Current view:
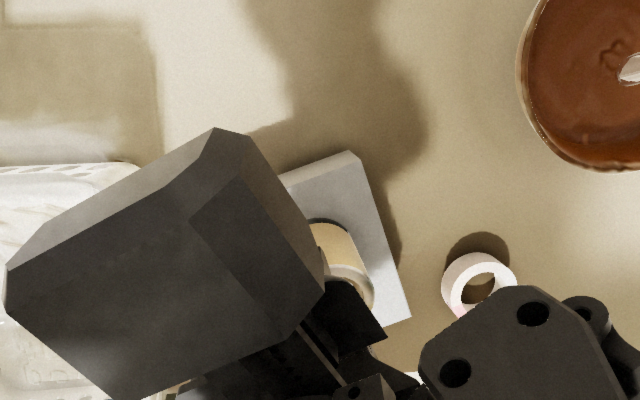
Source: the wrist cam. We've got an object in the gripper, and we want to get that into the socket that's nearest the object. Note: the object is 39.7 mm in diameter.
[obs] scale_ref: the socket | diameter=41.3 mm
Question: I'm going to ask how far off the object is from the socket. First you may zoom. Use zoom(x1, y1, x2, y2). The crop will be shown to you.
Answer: zoom(240, 190, 370, 320)
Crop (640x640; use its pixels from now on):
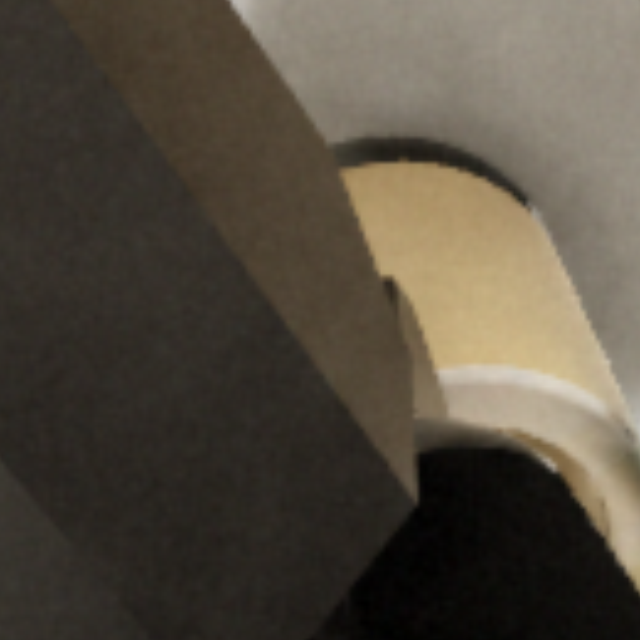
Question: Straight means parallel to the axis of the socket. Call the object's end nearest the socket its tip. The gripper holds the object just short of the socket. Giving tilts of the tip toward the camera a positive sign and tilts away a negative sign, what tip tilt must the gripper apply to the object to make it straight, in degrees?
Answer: -11°
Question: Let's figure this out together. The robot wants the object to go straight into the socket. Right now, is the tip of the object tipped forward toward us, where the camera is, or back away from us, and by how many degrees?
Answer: Forward toward us, 11 degrees.
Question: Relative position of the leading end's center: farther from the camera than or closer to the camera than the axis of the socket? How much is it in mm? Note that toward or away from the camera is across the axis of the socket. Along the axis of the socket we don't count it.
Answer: closer, 2.9 mm
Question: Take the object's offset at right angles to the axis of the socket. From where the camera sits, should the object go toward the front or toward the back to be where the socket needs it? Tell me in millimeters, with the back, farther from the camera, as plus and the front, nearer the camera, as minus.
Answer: +2.9 mm
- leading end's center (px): (387, 323)
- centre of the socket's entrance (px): (384, 309)
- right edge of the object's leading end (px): (562, 271)
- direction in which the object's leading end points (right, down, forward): [-0.17, -0.42, 0.89]
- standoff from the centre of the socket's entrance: 11.1 mm
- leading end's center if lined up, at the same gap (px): (395, 347)
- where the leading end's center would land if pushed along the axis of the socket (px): (376, 287)
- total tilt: 11°
